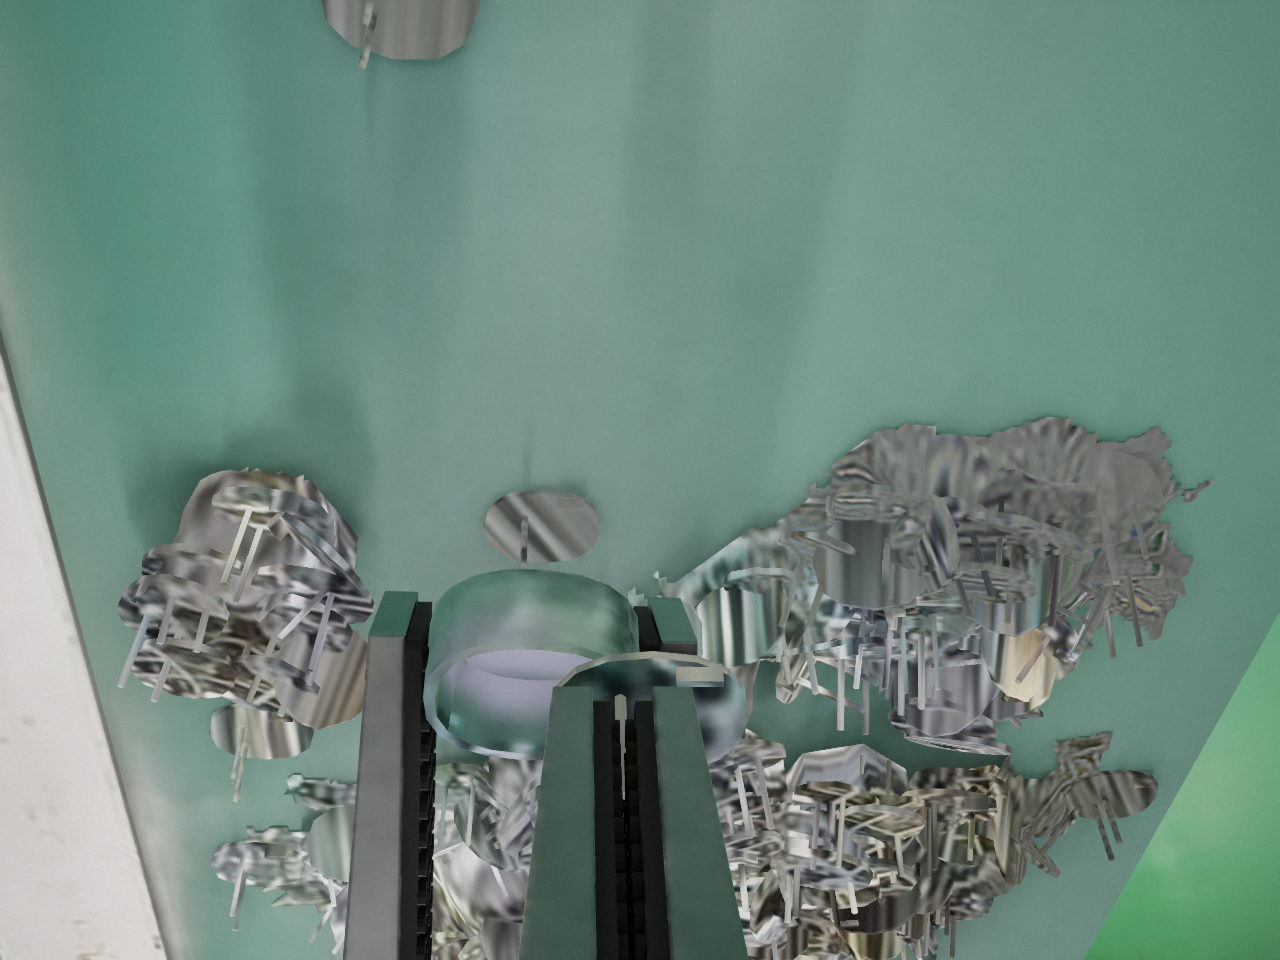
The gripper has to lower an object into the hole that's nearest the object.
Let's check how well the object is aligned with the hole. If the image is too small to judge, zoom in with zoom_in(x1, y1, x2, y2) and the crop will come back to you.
zoom_in(350, 340, 970, 960)
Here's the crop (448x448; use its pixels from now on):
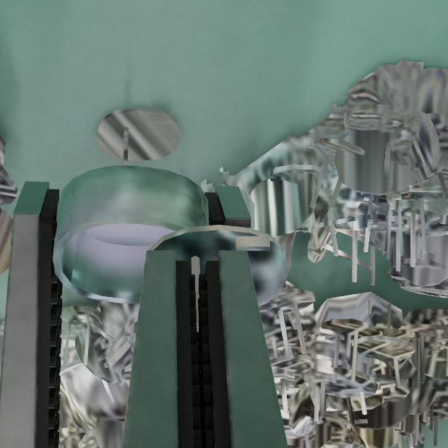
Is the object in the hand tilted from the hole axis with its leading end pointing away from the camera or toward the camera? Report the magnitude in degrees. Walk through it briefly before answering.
If it were straight, the object would be seen about 52° from end-on
It's seen about 47° from end-on
Its back end leans 52 - 47 = 5° toward the camera, so its leading end points away from the camera
Answer: away, 5°
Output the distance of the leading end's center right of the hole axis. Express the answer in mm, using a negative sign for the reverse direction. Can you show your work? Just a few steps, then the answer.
Leading end at (216, 267), hole at (131, 262)
Gap along the axis ≈ 3.5 mm
Pushed straight in, it lands at (215, 251)
Its miss has a component of 83.5 px right
Scale that way ≈ 5.86 px/mm
Offset = 83.5 / 5.86 = 14.2 mm
Answer: 14.2
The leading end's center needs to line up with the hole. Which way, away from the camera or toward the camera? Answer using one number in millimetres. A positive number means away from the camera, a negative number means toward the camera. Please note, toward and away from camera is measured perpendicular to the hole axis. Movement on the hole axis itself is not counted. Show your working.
Leading end at (216, 267), hole at (131, 262)
Gap along the axis ≈ 3.5 mm
Pushed straight in, it lands at (215, 251)
Its miss has a component of 9.1 px toward the camera
Scale that way ≈ 3.71 px/mm
Offset = 9.1 / 3.71 = 2.5 mm
Answer: 2.5
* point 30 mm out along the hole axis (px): (129, 420)
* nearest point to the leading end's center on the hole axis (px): (131, 279)
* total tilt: 5°
